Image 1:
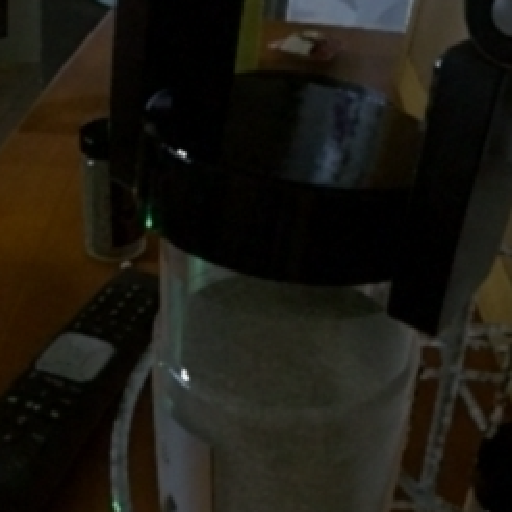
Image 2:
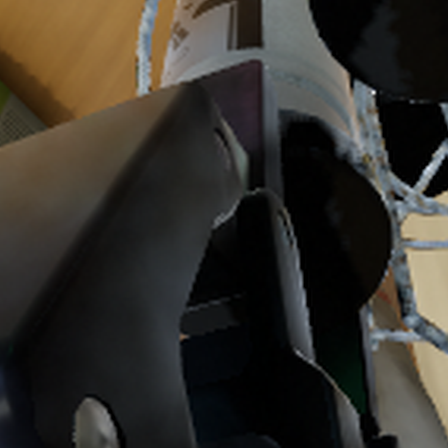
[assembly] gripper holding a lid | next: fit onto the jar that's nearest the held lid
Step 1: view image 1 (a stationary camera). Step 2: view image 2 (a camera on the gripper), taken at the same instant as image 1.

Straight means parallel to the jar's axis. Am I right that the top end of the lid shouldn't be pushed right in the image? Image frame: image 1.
Yes
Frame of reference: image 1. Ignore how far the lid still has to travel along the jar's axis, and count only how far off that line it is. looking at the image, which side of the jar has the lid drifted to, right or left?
left
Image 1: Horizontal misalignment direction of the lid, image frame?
left
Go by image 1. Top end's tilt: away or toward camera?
away
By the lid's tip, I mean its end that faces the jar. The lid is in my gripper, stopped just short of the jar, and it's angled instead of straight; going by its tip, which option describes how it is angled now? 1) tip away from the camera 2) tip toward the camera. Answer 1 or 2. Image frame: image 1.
2
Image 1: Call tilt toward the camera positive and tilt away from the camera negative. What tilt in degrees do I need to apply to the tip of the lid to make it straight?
-3°
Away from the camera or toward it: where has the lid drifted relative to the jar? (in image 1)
Away from it
